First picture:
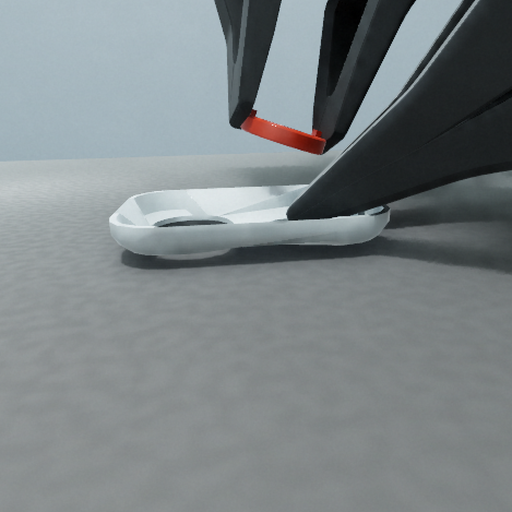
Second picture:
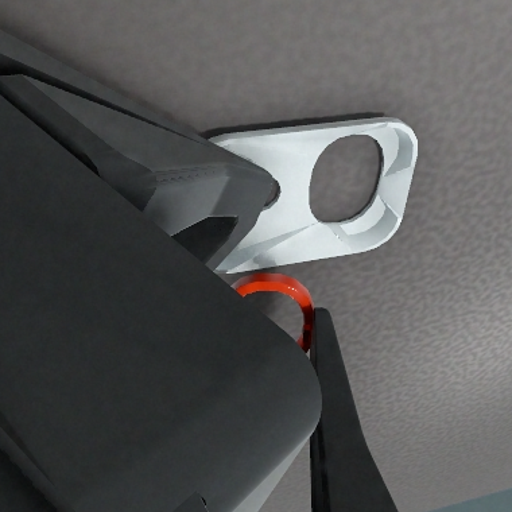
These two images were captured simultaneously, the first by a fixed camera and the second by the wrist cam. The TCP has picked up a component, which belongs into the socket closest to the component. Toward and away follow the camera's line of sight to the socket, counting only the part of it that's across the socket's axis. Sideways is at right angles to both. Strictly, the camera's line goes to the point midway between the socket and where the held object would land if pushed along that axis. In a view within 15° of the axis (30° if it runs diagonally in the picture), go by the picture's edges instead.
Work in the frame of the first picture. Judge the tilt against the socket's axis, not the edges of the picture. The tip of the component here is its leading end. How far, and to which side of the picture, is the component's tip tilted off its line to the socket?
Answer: 19° to the left

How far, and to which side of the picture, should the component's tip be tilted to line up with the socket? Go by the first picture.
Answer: 19° to the right

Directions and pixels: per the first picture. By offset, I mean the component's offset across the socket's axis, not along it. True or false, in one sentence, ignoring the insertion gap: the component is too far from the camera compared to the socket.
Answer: True, it is too far from the camera.

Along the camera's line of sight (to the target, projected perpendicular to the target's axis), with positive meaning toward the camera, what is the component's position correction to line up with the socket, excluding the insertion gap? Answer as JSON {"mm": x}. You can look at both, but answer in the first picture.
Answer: {"mm": 25.3}

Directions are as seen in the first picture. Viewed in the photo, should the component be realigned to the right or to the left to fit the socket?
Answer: Left

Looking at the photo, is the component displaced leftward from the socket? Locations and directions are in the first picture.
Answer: No

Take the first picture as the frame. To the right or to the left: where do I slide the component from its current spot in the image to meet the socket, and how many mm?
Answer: To the left, 7.5 mm
